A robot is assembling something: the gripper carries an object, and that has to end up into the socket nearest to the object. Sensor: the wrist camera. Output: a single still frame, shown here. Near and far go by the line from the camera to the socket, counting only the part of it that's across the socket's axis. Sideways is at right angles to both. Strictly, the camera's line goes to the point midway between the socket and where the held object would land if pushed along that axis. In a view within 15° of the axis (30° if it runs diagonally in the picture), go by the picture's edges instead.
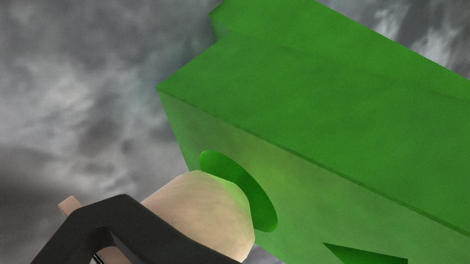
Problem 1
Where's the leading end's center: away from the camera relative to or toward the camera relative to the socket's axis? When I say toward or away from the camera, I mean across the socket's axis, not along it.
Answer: Toward
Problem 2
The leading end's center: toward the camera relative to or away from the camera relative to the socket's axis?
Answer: Toward
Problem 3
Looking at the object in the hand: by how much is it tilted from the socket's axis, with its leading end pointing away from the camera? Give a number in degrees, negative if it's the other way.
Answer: -3
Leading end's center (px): [238, 194]
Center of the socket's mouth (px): [236, 192]
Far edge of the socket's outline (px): [223, 204]
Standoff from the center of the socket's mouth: 1.6 mm
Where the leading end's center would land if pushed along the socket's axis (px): [241, 190]
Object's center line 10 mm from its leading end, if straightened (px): [215, 216]
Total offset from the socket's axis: 3.9 mm
